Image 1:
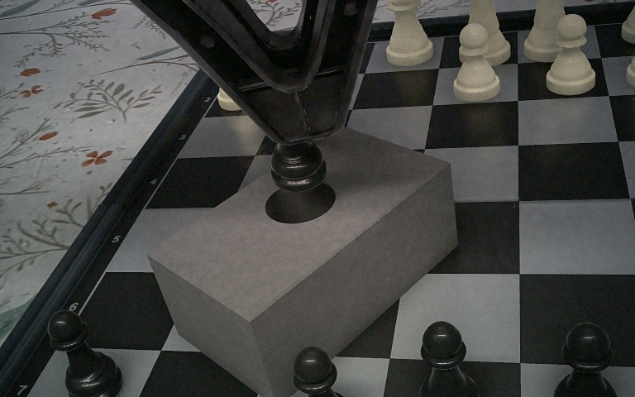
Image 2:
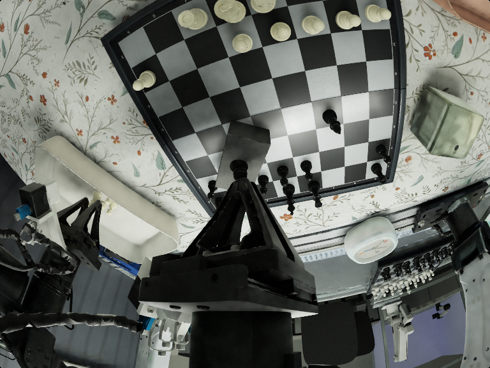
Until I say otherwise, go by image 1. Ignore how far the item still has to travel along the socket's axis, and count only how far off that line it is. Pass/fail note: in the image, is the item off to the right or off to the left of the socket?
Off to the right
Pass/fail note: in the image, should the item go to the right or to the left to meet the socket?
To the left
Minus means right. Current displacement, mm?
-1.3 mm
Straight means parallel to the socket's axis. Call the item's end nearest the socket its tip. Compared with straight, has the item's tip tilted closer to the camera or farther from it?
Farther from the camera.
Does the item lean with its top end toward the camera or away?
toward
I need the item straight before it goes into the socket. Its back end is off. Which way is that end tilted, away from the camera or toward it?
Toward the camera.
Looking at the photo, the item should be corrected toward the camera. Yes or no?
No
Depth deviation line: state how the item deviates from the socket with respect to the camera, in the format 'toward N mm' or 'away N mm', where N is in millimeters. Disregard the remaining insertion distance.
toward 1.2 mm
